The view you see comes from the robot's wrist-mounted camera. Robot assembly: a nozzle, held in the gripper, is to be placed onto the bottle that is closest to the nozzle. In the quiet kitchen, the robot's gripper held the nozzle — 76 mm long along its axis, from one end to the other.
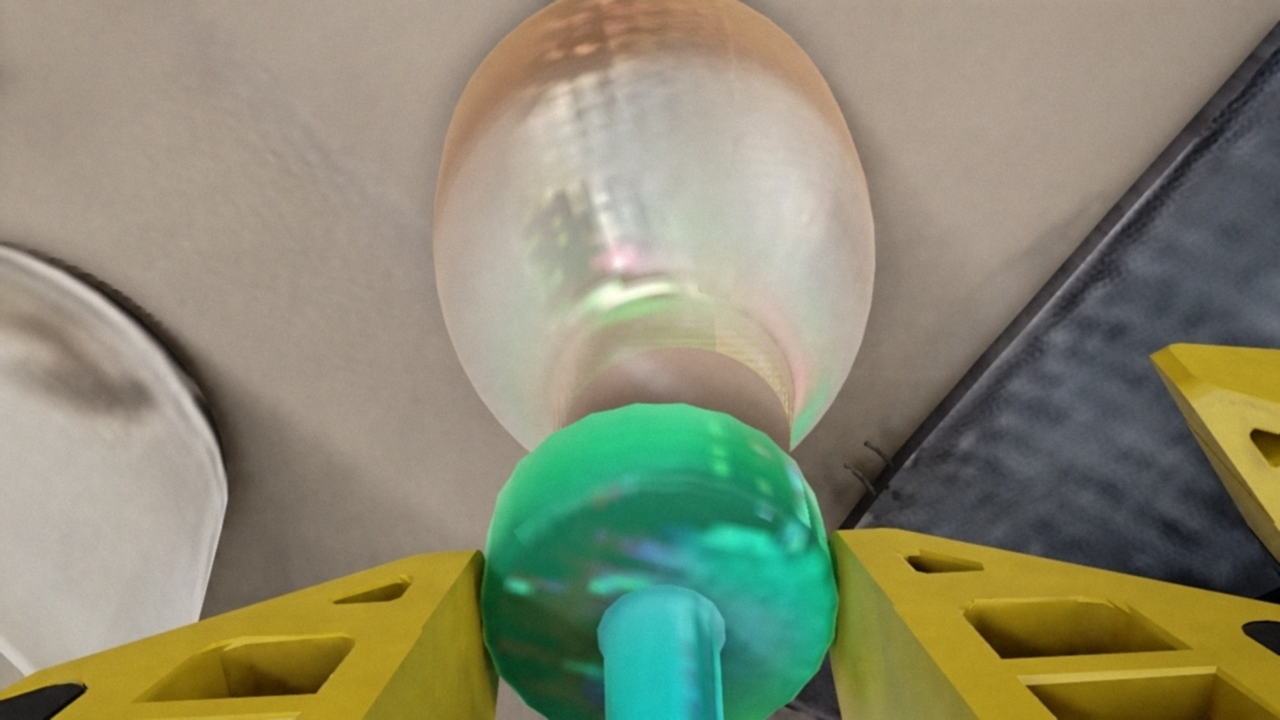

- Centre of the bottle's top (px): [676, 447]
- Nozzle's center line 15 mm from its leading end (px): [662, 651]
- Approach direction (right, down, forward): [-0.03, -0.47, 0.88]
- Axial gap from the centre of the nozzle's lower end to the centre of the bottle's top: 12.4 mm
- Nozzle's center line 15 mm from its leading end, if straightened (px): [663, 653]
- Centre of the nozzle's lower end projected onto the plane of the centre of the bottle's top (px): [649, 471]

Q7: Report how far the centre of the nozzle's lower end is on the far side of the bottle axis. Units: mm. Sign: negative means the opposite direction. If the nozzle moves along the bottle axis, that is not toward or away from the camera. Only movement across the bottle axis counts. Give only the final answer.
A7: 2.6

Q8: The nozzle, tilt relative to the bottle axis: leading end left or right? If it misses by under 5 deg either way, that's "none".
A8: none
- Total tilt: 0.7 deg
